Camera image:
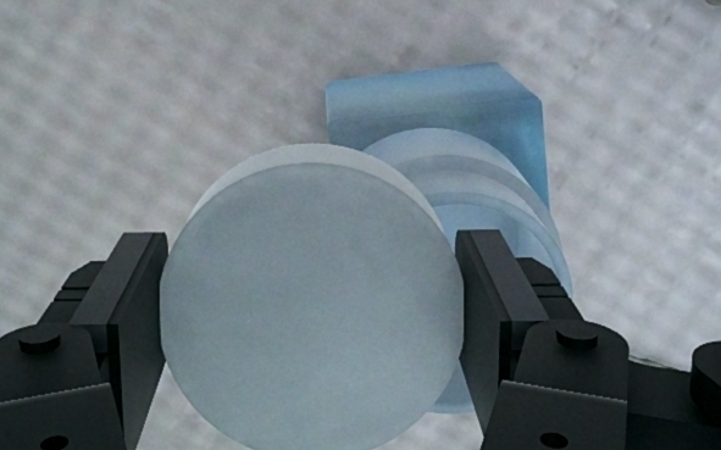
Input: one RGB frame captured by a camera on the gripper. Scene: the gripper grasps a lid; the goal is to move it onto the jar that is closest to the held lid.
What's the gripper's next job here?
Swing the lid's back end 4° away from the viewer, pivoting on its leading end. Move the lid 24.8 mm to the right and 13.5 mm away from the viewer. Then slide it straight on.

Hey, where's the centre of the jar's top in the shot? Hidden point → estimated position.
(455, 307)

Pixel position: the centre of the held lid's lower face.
(313, 278)

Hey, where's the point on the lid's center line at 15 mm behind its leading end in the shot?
(311, 309)

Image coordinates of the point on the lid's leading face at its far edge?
(340, 408)

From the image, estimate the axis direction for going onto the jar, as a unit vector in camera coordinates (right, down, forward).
[-0.01, -0.18, 0.98]

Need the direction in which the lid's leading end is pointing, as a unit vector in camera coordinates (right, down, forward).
[0.02, -0.11, 0.99]

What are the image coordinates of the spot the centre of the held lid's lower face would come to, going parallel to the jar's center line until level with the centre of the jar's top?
(312, 266)

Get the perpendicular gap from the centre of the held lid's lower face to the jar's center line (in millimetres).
28.2 mm
